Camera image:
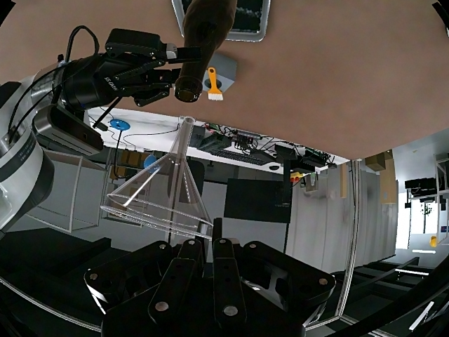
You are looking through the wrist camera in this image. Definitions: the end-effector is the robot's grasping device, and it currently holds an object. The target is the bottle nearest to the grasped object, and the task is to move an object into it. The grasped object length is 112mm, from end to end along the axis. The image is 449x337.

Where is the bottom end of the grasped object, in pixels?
[189, 119]

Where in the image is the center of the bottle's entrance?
[186, 96]

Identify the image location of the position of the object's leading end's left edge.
[184, 117]

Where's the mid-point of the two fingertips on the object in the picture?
[211, 228]

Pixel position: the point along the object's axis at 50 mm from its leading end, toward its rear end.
[174, 161]

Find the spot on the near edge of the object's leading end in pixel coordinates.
[190, 116]

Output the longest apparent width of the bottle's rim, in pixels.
18 px

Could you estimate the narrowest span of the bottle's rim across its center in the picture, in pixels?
9 px

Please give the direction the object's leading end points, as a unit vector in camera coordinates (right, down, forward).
[0.18, -0.89, 0.41]

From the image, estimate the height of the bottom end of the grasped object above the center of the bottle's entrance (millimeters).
30.9 mm

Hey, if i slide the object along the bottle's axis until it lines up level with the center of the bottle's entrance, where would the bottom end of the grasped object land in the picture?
[194, 95]

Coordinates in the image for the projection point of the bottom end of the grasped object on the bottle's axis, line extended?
[180, 119]

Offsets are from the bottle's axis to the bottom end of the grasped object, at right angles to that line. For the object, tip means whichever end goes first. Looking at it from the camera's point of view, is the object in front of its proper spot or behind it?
front

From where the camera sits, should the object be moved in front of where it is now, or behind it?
behind

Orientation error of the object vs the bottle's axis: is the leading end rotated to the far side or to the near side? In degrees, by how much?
far side, 10°

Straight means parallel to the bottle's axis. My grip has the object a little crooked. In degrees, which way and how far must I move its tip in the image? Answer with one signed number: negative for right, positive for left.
7°

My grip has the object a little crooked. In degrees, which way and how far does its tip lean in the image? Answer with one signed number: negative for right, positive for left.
-7°
